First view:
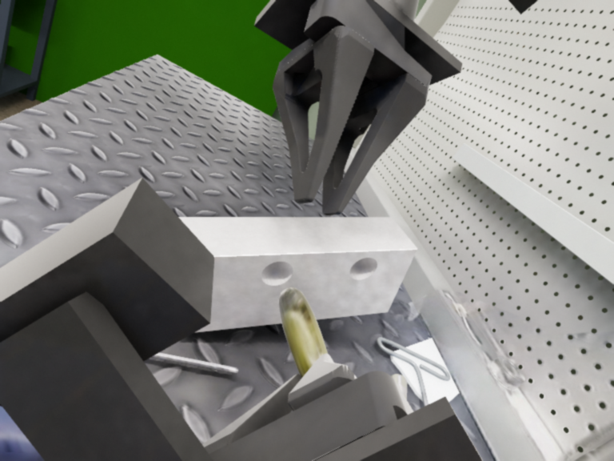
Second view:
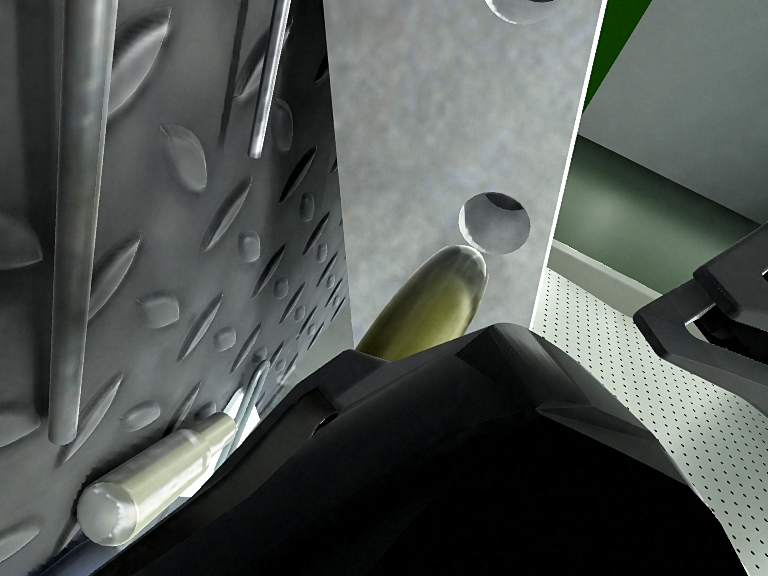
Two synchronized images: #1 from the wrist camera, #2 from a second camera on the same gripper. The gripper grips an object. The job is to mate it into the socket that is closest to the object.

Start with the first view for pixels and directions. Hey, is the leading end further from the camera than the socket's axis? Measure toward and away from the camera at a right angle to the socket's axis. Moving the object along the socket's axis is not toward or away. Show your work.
The first view: leading end at (288, 292), socket at (277, 273)
The second view: leading end at (467, 260), socket at (493, 224)
Let g be the gap along the axis, d the offset away from the first view's camera, and s the offset to the right in the first view
s ≈ 2.9 mm
In the first view it looks 12.5 mm out along the axis: 0.71 g + 0.7 d - 0.01 s = 12.5
In the second view it looks -2.5 mm across the axis (right is positive): -0.81 d + 0.59 s = -2.5
Solving: g = 12.5 mm, d = 5.2 mm
=> yes

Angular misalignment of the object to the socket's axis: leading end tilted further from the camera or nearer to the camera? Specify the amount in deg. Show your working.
Leading end at (288, 292)
30 mm back along its center line: (304, 337)
If it were straight, that would be at (303, 333)
The difference has a component of 5.2 px further from the camera
At about 1.1 px/mm, that's 5.2 / 1.1 = 4.7 mm
Its rear end leans asin(4.7 / 30) = 9° that way, so its leading end points nearer to the camera
=> nearer, 9 deg
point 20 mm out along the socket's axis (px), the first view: (285, 298)
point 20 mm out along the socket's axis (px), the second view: (475, 265)
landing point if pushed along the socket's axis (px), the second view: (478, 236)
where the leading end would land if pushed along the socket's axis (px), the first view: (283, 277)
